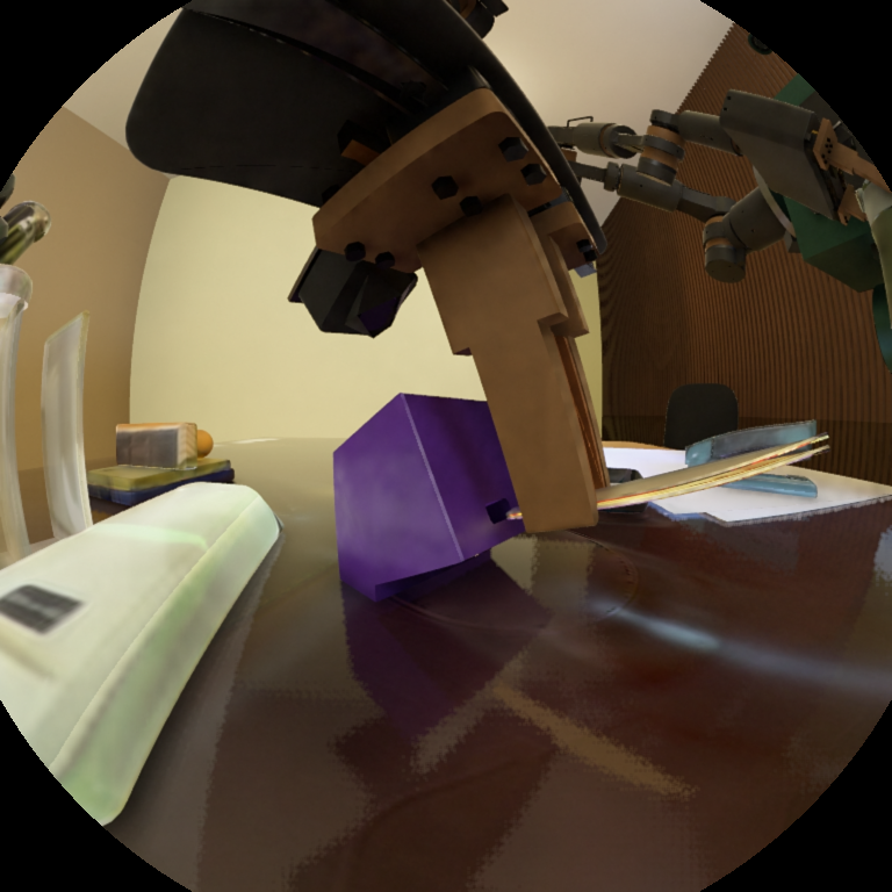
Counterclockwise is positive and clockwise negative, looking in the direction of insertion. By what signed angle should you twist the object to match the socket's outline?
-9.1°
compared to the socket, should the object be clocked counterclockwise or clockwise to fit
clockwise
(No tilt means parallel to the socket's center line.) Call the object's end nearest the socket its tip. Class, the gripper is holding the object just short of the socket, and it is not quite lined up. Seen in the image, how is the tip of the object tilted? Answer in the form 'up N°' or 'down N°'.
up 11.6°
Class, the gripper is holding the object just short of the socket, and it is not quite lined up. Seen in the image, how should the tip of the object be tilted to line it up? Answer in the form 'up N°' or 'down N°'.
down 11.6°
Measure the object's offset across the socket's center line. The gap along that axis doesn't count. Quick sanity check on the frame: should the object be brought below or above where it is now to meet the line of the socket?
Above
